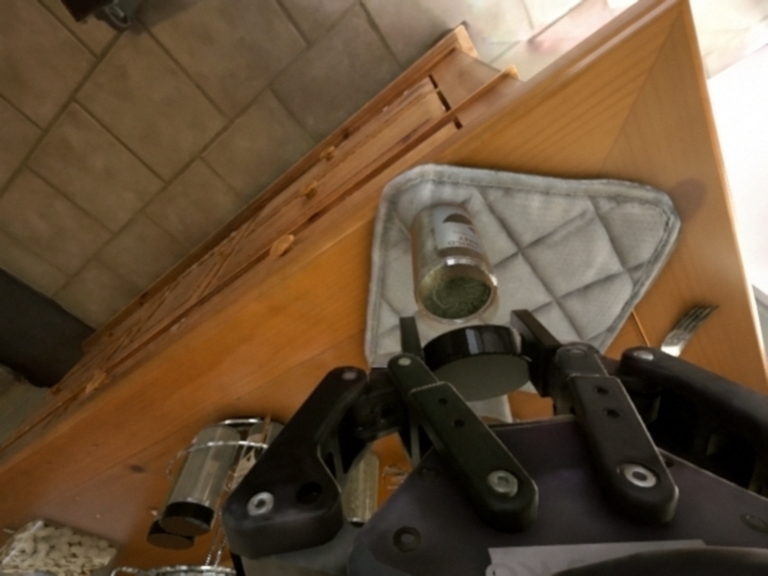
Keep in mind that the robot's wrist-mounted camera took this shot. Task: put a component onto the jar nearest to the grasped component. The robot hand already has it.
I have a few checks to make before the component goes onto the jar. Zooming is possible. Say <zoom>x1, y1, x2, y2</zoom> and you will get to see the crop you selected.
<zoom>330, 200, 570, 440</zoom>
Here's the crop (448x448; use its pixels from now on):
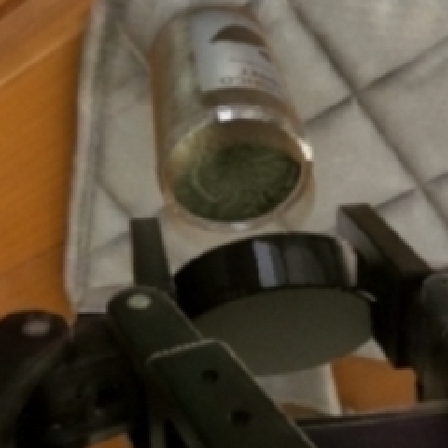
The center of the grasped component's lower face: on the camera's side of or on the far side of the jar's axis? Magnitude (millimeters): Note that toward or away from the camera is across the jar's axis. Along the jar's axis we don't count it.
camera's side, 3.8 mm
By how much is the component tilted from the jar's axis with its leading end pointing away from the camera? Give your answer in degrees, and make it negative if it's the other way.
-15
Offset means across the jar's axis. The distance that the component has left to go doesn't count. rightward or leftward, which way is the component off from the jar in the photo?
rightward
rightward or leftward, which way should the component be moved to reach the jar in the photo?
leftward
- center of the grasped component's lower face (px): (263, 286)
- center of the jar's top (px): (239, 201)
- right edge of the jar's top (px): (316, 186)
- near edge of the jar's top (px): (226, 141)
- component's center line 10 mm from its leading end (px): (273, 328)
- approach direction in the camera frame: [0.03, -0.59, 0.80]
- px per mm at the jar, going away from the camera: 2.8
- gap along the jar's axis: 34.7 mm
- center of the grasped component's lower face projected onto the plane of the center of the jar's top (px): (242, 190)
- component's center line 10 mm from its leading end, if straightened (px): (271, 321)
